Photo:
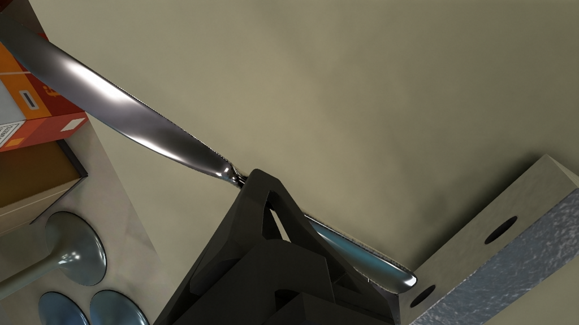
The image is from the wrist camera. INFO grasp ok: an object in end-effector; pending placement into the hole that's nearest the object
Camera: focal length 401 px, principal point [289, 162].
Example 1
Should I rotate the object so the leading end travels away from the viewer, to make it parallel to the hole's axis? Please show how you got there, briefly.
If it were straight, the object would be seen about 62° from end-on
It's seen about 50° from end-on
Its back end leans 62 - 50 = 12° toward the viewer, so its leading end points away from the viewer
So: no

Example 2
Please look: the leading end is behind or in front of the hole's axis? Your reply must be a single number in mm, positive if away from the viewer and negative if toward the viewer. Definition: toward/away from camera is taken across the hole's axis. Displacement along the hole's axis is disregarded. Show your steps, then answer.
Leading end at [409, 288], hole at [422, 296]
Gap along the axis ≈ 5.3 mm
Pushed straight in, it lands at [417, 293]
Its miss has a component of 5.6 px away from the viewer
Scale that way ≈ 1.02 px/mm
Offset = 5.6 / 1.02 = 5.5 mm
So: +5.5

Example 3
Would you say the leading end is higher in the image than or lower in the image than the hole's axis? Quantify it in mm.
higher, 0.2 mm

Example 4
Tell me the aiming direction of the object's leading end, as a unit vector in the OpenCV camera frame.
[0.79, 0.54, 0.30]

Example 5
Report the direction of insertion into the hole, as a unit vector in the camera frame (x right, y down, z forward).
[0.83, 0.54, 0.09]

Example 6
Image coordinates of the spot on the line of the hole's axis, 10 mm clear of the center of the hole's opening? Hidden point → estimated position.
[407, 286]

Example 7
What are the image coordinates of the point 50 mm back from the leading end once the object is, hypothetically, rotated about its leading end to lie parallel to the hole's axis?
[333, 239]
